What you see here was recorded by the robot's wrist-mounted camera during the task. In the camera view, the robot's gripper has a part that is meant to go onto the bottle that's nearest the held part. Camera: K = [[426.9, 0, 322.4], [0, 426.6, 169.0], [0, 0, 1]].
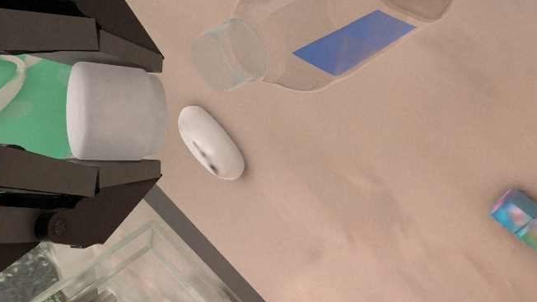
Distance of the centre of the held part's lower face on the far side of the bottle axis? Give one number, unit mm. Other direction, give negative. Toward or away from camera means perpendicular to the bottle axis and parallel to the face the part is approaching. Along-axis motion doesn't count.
-8.5
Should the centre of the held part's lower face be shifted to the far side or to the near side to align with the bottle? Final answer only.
Far side
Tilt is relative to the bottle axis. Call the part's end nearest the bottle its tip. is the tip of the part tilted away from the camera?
no
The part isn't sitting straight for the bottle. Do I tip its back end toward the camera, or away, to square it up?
Toward
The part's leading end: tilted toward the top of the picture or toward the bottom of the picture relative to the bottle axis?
Down
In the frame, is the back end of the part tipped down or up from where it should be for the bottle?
up
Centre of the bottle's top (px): (215, 62)
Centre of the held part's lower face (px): (152, 115)
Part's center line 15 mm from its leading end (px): (107, 112)
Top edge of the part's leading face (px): (151, 75)
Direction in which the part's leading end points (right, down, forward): [0.76, -0.01, 0.65]
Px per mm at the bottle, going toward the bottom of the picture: 2.5
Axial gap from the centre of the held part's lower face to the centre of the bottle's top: 40.9 mm
